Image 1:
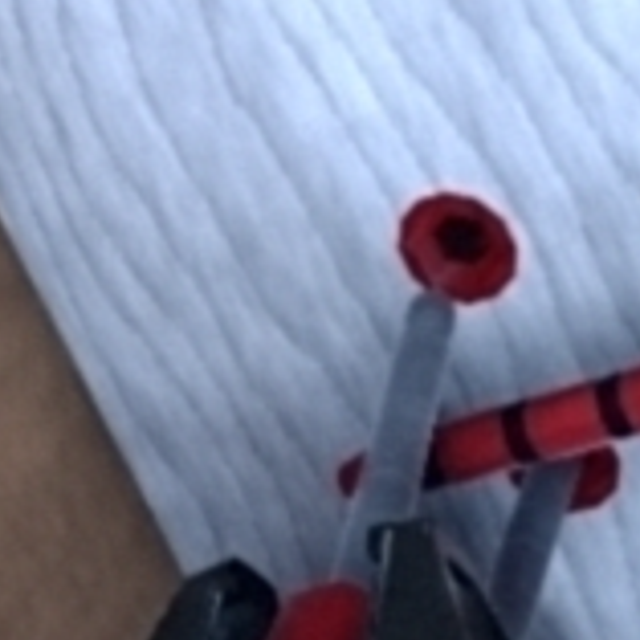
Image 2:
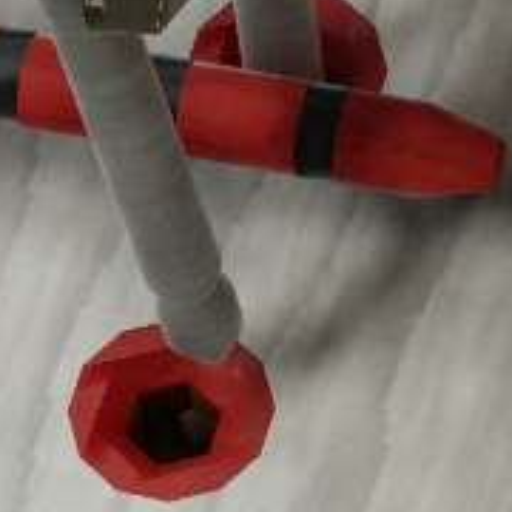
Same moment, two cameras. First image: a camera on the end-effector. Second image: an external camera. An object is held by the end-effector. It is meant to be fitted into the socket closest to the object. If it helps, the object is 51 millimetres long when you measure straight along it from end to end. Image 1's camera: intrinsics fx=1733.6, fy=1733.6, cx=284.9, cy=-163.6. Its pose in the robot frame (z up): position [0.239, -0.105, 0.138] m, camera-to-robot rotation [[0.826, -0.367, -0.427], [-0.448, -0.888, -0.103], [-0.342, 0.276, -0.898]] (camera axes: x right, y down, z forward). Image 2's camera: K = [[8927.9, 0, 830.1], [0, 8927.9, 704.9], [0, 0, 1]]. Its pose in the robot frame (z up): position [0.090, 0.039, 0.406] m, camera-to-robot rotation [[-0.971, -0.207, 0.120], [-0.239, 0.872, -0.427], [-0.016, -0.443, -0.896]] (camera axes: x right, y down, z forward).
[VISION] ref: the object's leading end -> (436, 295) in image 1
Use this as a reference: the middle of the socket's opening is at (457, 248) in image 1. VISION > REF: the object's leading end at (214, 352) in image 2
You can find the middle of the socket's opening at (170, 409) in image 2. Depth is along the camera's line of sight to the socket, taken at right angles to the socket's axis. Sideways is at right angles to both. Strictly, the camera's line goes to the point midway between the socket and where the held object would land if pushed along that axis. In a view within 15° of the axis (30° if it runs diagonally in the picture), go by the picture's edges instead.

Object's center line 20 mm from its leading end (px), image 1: (399, 442)
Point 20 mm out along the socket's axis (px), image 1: (385, 387)
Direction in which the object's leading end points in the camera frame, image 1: [0.21, -0.26, 0.94]
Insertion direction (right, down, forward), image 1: [0.34, -0.28, 0.90]
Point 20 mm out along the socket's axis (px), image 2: (136, 210)
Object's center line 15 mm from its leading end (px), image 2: (152, 185)
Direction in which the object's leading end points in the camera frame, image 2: [0.14, 0.50, 0.85]
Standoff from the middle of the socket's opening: 3.3 mm
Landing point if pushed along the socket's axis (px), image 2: (219, 384)
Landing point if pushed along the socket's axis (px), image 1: (446, 275)
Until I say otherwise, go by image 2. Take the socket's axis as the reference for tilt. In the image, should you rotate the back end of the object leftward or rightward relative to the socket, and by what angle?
Rightward, 6.2°
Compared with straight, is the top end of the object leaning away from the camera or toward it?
Away
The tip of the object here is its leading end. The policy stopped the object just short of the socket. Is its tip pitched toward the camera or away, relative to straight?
Its tip is pitched toward the camera.
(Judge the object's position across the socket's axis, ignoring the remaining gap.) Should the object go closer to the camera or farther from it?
Closer
